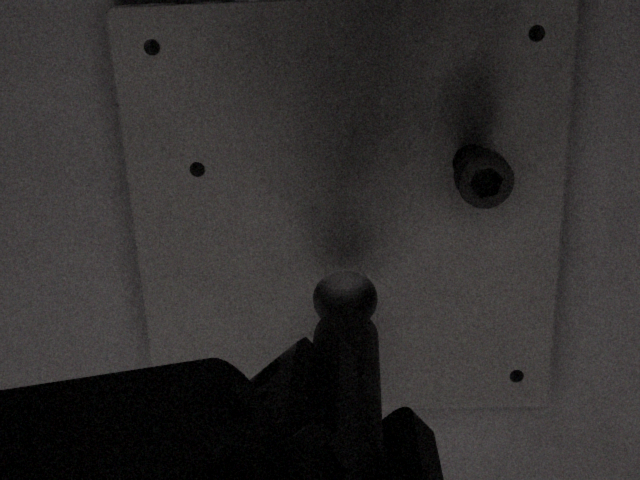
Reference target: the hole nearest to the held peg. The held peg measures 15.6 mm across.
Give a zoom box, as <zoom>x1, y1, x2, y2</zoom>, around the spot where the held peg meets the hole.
<zoom>270, 230, 450, 410</zoom>
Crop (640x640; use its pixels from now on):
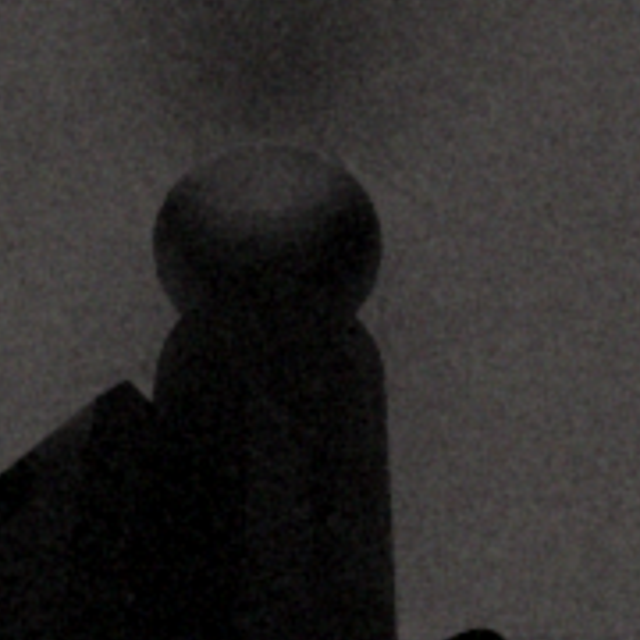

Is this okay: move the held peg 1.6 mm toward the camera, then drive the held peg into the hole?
Yes. It's already straight, so go ahead.
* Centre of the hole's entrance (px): (267, 247)
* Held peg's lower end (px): (270, 381)
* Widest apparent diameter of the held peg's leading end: 230 px
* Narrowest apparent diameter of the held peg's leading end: 203 px
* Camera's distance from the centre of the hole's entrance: 19.6 cm

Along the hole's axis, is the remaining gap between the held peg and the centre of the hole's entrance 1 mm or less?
No
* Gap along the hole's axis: 18.5 mm
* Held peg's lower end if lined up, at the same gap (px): (265, 360)
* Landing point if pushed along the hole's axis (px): (271, 267)
